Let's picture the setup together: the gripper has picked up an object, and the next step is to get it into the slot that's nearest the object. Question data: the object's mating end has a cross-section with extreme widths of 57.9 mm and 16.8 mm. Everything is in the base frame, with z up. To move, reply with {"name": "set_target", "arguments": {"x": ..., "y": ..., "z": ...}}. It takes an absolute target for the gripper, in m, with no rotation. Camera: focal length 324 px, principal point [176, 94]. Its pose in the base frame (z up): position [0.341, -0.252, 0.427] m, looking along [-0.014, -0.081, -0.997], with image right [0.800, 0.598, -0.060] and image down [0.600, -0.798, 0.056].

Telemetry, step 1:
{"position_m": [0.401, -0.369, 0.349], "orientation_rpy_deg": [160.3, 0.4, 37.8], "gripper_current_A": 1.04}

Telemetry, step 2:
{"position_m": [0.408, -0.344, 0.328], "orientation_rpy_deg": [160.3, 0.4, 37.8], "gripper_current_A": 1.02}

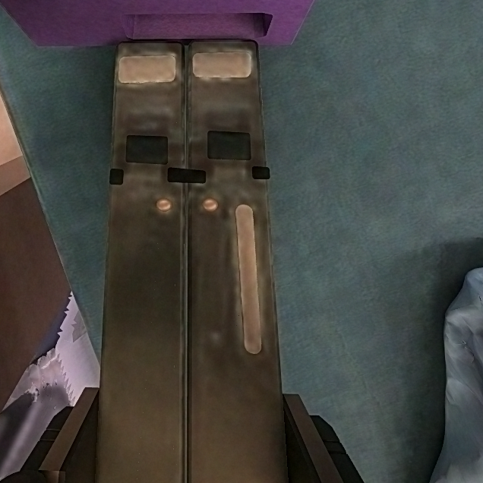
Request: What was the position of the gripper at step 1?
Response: [0.401, -0.369, 0.349]
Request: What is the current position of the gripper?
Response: [0.408, -0.344, 0.328]
